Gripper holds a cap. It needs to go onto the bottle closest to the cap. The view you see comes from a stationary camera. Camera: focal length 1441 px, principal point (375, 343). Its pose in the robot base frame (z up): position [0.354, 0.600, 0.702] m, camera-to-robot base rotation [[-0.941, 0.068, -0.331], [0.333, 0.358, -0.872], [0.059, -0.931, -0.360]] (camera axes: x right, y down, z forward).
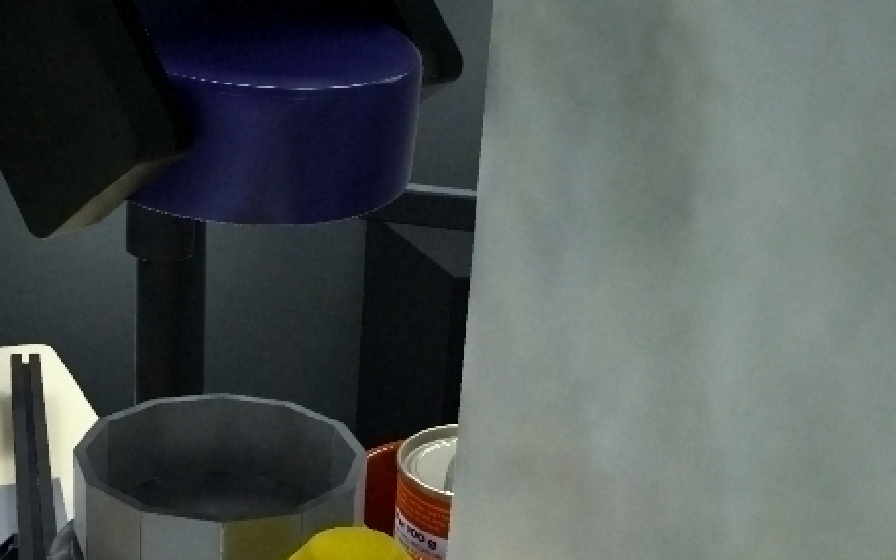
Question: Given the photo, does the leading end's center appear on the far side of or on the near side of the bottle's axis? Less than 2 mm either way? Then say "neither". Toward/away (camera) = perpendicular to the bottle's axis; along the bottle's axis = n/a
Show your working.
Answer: Leading end at (233, 153), bottle at (222, 451)
Gap along the axis ≈ 34.4 mm
Pushed straight on, it lands at (227, 430)
Its miss has a component of 21.1 px to the far side
Scale that way ≈ 3.55 px/mm
Offset = 21.1 / 3.55 = 5.9 mm
Final answer: far side
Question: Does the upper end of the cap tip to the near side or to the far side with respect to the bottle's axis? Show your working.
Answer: Leading end at (233, 153)
10 mm back along its center line: (241, 68)
If it were straight, that would be at (236, 65)
The difference has a component of 2.1 px to the near side
At about 1.68 px/mm, that's 2.1 / 1.68 = 1.2 mm
Its upper end leans asin(1.2 / 10) = 7° that way, so its leading end points to the far side
Final answer: near side
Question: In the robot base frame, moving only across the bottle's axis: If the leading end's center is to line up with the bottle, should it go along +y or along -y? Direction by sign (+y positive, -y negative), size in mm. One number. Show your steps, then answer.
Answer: Move right ≈ -0.5 mm, along [-0.97, 0.25, 0.00]
Move to the far side ≈ -5.9 mm, along [-0.25, -0.97, 0.00]
y: -0.5 × 0.25 + -5.9 × -0.97 = 5.6 mm
Final answer: 5.6
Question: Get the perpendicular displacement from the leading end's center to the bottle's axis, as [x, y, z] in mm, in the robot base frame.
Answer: [2.0, 5.6, 0.0]
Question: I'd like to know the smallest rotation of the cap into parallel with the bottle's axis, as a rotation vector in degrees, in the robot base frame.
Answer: [8, 2, 0]
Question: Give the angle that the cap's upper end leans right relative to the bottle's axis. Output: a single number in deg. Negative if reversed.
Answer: 4
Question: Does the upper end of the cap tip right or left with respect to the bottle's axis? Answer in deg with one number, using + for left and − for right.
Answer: -4
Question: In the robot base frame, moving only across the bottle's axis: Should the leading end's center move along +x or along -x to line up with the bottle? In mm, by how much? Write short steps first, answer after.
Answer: Move right ≈ -0.5 mm, along [-0.97, 0.25, 0.00]
Move to the far side ≈ -5.9 mm, along [-0.25, -0.97, 0.00]
x: -0.5 × -0.97 + -5.9 × -0.25 = 2.0 mm
Final answer: 2.0 mm +x
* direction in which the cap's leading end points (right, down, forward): [-0.13, 0.88, 0.46]
